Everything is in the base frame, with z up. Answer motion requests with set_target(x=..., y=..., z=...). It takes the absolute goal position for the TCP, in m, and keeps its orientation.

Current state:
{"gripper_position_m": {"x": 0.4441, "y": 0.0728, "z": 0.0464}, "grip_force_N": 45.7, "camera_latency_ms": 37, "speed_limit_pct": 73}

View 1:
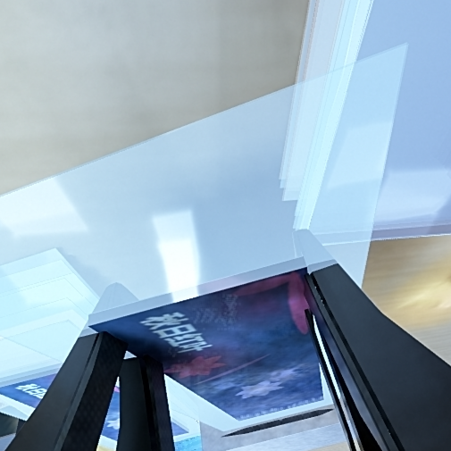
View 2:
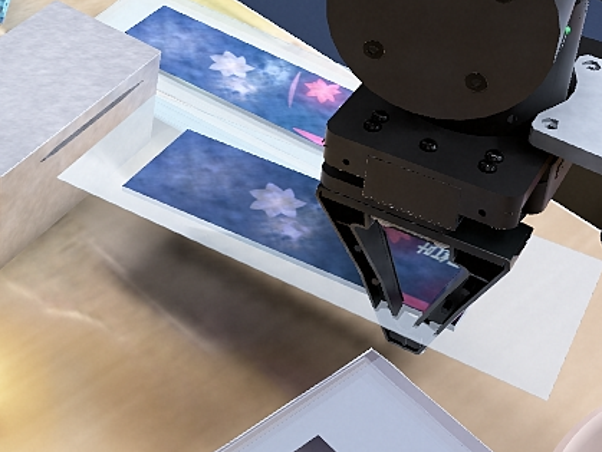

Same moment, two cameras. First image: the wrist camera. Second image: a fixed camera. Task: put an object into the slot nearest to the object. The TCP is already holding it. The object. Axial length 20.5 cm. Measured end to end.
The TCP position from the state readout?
{"x": 0.4441, "y": 0.0728, "z": 0.0464}
